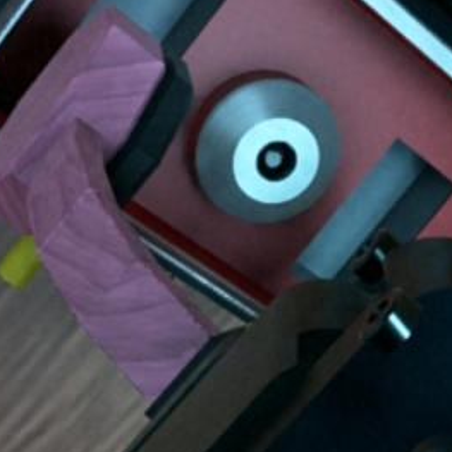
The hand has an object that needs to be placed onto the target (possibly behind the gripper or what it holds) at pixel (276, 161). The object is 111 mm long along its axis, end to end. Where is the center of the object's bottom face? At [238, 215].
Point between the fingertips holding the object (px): [306, 449]
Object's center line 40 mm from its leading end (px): [259, 288]
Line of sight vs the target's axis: 25 degrees
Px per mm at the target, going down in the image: 3.8
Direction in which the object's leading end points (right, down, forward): [-0.14, -0.42, 0.90]
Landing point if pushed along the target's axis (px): [212, 176]
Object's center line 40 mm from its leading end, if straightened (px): [287, 288]
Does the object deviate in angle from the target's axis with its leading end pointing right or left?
Right
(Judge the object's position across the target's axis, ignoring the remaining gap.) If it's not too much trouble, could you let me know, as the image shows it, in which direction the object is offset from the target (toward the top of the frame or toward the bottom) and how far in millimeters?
Toward the bottom of the frame, 2.3 mm
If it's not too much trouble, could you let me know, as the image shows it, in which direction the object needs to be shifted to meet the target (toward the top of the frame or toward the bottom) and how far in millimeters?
Toward the top of the frame, 2.3 mm
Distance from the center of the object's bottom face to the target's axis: 16.6 mm
